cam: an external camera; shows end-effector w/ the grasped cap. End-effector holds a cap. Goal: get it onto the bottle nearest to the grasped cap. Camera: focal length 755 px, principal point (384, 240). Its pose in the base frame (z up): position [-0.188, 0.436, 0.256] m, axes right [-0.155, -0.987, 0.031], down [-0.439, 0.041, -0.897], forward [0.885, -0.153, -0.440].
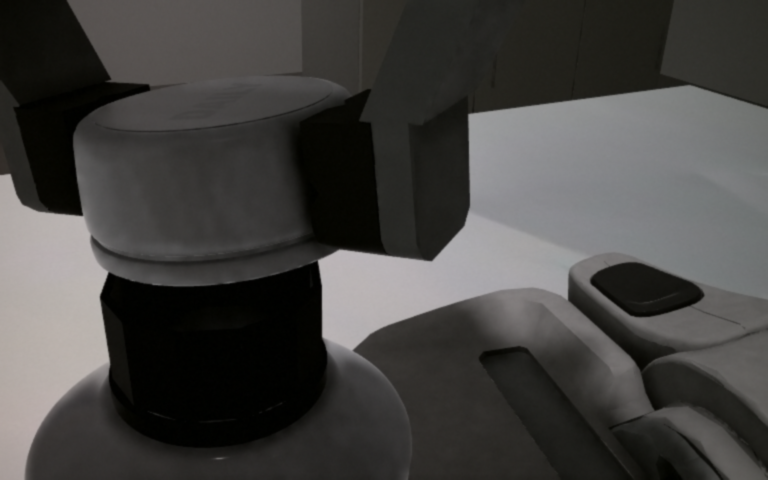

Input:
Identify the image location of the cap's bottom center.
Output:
(236, 226)

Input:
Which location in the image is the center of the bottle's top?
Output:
(214, 277)

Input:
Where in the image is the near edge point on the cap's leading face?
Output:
(242, 283)

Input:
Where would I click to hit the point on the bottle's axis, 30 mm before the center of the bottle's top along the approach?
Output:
(200, 92)

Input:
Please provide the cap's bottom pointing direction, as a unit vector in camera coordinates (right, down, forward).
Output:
[0.08, 0.92, 0.39]

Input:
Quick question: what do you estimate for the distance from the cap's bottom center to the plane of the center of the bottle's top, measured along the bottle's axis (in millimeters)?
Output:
11.3

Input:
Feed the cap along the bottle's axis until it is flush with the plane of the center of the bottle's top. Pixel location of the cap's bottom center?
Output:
(241, 293)

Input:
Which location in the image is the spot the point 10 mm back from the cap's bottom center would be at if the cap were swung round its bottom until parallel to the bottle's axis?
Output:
(233, 162)

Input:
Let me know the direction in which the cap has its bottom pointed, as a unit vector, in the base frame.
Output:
[-0.07, -0.10, -0.99]

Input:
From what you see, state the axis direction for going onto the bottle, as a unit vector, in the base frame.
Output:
[0.00, 0.00, -1.00]

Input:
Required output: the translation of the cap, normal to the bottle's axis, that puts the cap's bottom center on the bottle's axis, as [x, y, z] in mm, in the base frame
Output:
[5.5, 4.2, 0.0]

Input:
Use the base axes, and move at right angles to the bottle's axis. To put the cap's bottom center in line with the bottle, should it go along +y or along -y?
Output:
+y

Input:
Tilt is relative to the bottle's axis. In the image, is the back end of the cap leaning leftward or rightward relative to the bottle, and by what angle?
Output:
Leftward, 5.6°

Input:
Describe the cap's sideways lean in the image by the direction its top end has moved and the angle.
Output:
Left, 5.6°

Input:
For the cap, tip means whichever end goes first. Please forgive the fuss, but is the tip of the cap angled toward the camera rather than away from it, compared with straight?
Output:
Yes

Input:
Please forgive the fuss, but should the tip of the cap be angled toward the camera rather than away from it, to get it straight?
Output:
No

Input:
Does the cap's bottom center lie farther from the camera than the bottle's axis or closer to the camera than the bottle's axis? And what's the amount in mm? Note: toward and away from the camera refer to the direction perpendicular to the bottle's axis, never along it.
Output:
5.7 mm closer
